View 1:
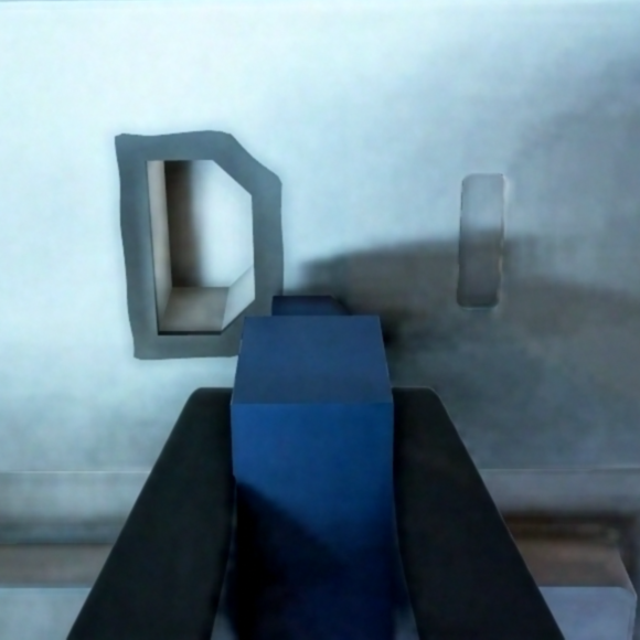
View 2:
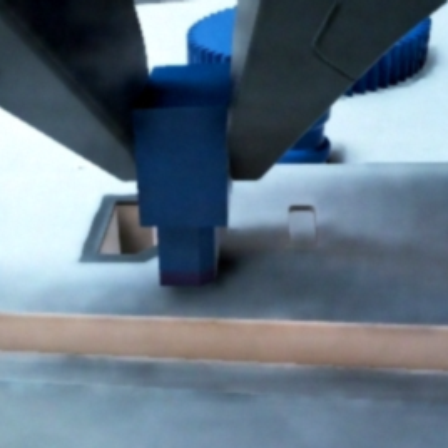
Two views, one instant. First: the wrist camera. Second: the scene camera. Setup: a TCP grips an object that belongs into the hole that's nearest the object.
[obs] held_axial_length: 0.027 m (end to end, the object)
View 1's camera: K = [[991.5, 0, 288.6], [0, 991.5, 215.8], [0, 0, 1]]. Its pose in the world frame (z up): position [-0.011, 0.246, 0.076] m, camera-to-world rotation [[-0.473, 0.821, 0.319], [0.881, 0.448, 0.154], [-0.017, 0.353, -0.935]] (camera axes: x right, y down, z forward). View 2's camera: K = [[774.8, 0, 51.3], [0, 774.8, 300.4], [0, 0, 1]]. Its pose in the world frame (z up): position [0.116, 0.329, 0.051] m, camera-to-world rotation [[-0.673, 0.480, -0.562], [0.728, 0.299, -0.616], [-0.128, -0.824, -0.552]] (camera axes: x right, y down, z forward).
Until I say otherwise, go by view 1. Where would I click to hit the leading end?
(312, 372)
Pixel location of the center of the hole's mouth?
(202, 250)
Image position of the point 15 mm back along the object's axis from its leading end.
(313, 449)
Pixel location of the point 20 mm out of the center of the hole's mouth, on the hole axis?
(177, 349)
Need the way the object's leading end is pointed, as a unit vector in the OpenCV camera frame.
[0.02, -0.29, 0.96]
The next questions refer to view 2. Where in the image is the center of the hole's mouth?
(135, 226)
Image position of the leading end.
(191, 259)
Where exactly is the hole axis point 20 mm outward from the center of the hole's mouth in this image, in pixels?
(126, 113)
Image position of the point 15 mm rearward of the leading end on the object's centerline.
(189, 165)
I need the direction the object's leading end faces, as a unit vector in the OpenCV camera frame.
[0.12, 0.86, 0.50]
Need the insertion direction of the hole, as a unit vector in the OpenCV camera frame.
[0.13, 0.82, 0.55]
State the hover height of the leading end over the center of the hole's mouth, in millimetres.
1.4
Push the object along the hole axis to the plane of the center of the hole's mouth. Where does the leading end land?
(192, 266)
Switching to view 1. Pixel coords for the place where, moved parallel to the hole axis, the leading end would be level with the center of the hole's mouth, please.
(312, 365)
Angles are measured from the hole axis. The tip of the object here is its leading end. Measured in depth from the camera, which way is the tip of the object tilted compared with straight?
Away from the camera
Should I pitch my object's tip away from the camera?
No.
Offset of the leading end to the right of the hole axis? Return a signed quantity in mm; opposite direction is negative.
12.1
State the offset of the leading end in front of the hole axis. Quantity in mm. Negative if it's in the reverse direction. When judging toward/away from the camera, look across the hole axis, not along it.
-11.4
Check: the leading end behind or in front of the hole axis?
behind
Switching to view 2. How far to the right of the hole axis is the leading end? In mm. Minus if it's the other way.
8.6
